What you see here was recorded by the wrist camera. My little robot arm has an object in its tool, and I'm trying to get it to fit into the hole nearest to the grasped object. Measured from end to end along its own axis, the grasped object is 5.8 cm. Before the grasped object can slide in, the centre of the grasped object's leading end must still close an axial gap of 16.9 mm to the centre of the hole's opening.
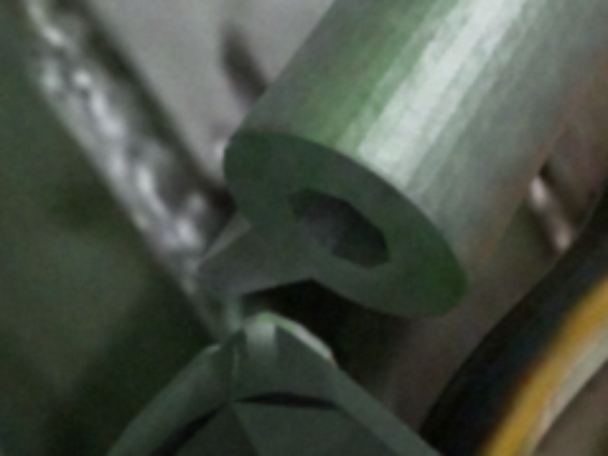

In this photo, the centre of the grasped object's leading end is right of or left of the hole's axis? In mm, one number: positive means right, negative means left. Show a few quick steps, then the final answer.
Leading end at (296, 341), hole at (338, 228)
Gap along the axis ≈ 16.9 mm
Pushed straight in, it lands at (369, 229)
Its miss has a component of 26.2 px right
Scale that way ≈ 8.32 px/mm
Offset = 26.2 / 8.32 = 3.1 mm
Answer: 3.1
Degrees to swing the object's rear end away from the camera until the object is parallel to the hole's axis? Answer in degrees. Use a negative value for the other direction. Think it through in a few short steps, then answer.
If it were straight, the object would be seen about 69° from end-on
It's seen about 70° from end-on
Its rear end leans 70 - 69 = 1° away from the camera, so its leading end points toward the camera
Answer: -1
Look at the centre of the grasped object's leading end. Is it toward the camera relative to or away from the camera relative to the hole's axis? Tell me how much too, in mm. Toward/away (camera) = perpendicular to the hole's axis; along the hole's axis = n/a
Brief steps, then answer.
Leading end at (296, 341), hole at (338, 228)
Gap along the axis ≈ 16.9 mm
Pushed straight in, it lands at (369, 229)
Its miss has a component of 16.3 px toward the camera
Scale that way ≈ 3.67 px/mm
Offset = 16.3 / 3.67 = 4.4 mm
Answer: Toward, 4.4 mm
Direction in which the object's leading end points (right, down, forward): [0.52, -0.71, 0.47]
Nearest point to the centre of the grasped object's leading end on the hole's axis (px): (265, 337)
